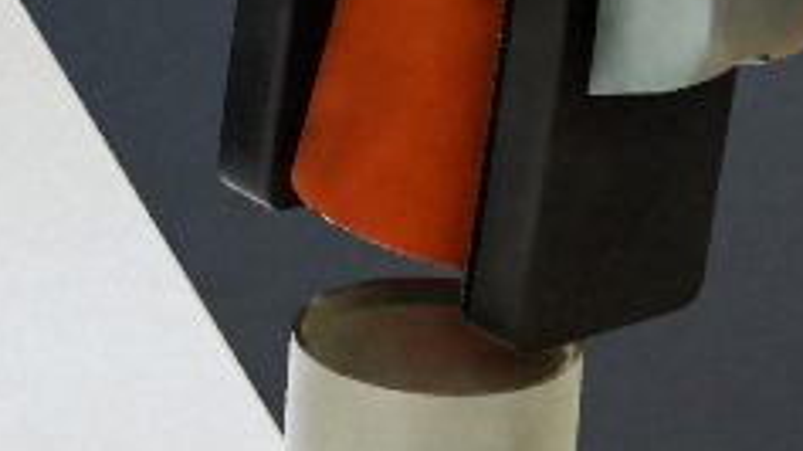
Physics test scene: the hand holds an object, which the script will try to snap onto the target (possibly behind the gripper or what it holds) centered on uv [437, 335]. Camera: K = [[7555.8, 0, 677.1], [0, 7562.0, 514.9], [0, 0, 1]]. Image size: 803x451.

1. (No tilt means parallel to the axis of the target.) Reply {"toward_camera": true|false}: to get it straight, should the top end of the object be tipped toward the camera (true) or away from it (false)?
{"toward_camera": true}
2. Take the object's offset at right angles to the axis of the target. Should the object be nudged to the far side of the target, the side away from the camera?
No
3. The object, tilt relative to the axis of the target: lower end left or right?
Left
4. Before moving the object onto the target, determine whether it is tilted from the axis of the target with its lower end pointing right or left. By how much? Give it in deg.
Left, 10 deg
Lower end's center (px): (451, 219)
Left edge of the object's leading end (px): (289, 179)
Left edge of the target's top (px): (290, 325)
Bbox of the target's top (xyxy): [291, 276, 583, 396]
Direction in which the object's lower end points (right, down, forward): [-0.25, 0.92, 0.31]
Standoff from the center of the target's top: 4.6 mm
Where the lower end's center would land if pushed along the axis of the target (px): (447, 271)
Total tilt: 12 deg
